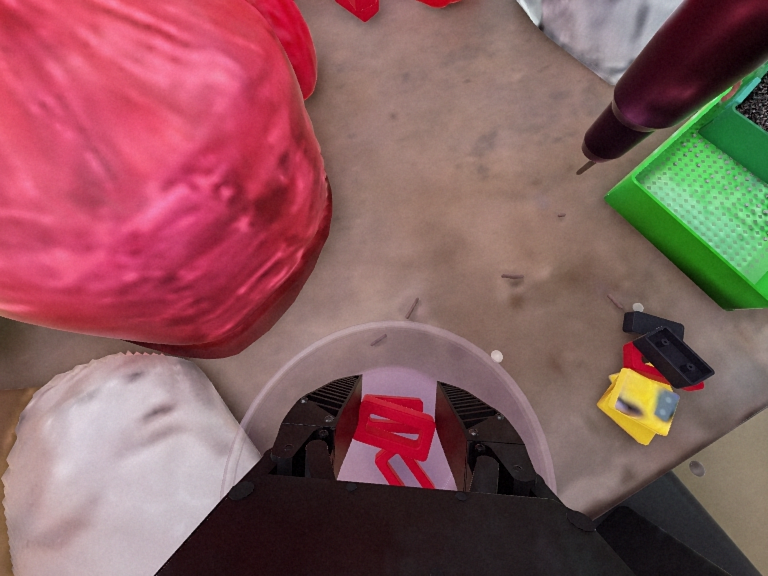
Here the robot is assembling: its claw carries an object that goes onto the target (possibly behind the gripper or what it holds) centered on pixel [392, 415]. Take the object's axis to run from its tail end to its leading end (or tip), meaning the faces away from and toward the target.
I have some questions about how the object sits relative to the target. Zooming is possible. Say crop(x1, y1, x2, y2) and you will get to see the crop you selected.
crop(330, 340, 470, 480)
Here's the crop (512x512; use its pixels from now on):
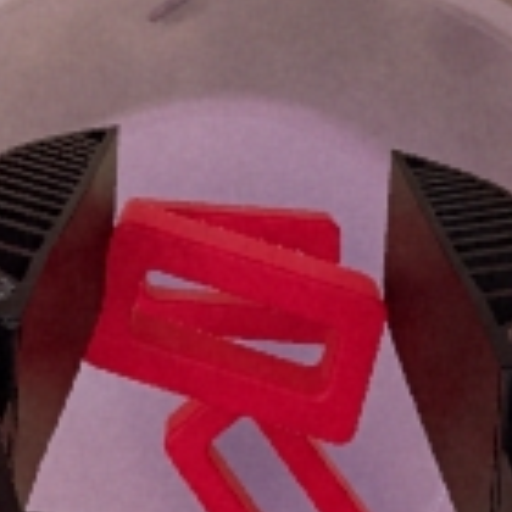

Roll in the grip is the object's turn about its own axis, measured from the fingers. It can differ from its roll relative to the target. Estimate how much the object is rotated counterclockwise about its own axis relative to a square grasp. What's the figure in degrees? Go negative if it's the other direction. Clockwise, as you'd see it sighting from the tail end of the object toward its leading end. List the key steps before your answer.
Across its leading end, its midline runs from (105, 264) to (363, 347)
Square in the fingers, that would run from (100, 294) to (368, 317)
So it's rolled about 12° clockwise
Answer: -12

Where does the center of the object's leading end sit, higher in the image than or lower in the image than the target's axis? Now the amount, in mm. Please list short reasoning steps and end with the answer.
Leading end at (233, 305), target at (227, 275)
Gap along the axis ≈ 33.8 mm
Pushed straight on, it lands at (227, 259)
Its miss has a component of 16.4 px up in the image
Scale that way ≈ 5.26 px/mm
Offset = 16.4 / 5.26 = 3.1 mm
Answer: higher, 3.1 mm

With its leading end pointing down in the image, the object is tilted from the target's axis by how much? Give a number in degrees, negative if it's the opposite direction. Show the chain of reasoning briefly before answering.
Leading end at (233, 305)
10 mm back along its center line: (233, 331)
If it were straight, that would be at (235, 322)
The difference has a component of 8.3 px down in the image
At about 6.7 px/mm, that's 8.3 / 6.7 = 1.2 mm
Its tail end leans asin(1.2 / 10) = 7° that way, so its leading end points up in the image
Answer: -7

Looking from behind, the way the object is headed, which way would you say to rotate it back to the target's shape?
Counterclockwise.
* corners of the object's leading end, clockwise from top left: (125, 196), (383, 277), (344, 417), (85, 333)
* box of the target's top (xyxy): [108, 204, 343, 349]
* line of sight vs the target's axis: 13°
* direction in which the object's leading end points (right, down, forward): [0.04, 0.07, 1.00]
